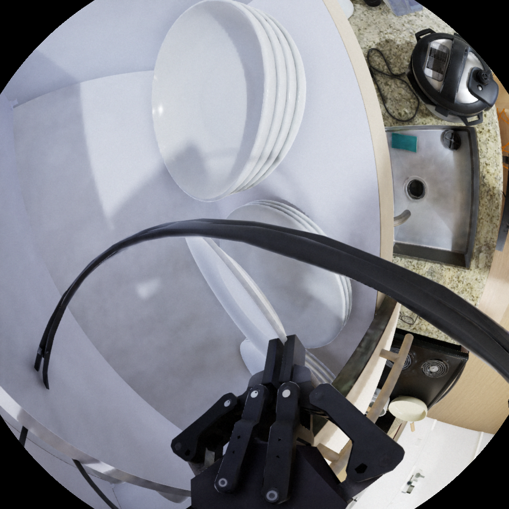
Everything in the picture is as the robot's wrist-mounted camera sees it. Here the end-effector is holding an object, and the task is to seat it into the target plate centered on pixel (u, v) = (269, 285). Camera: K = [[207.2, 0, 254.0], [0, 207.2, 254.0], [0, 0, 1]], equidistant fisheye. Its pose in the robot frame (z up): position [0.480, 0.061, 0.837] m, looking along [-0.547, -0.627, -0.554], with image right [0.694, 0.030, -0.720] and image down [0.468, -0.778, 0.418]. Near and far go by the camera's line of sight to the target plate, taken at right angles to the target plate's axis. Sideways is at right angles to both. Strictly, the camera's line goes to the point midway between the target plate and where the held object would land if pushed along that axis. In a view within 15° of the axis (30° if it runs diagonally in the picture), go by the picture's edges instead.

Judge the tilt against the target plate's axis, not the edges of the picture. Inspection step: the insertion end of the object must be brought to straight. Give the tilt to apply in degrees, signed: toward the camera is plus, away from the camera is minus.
-13.8°
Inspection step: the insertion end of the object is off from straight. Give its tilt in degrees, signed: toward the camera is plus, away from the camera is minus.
13.8°
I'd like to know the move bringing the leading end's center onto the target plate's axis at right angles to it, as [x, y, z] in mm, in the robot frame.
[-6.5, -13.5, 0.0]
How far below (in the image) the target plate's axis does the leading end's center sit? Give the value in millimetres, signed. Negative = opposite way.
-1
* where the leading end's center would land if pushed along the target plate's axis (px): (273, 281)
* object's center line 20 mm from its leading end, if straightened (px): (236, 308)
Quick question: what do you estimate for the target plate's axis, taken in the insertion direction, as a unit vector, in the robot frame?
[0.00, 0.00, -1.00]
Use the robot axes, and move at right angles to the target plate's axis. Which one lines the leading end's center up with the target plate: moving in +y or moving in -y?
-y
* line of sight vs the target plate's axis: 57.7°
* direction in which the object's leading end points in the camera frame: [0.78, -0.52, 0.34]
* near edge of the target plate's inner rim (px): (317, 249)
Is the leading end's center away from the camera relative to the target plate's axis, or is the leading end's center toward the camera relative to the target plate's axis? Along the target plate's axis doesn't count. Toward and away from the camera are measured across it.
toward
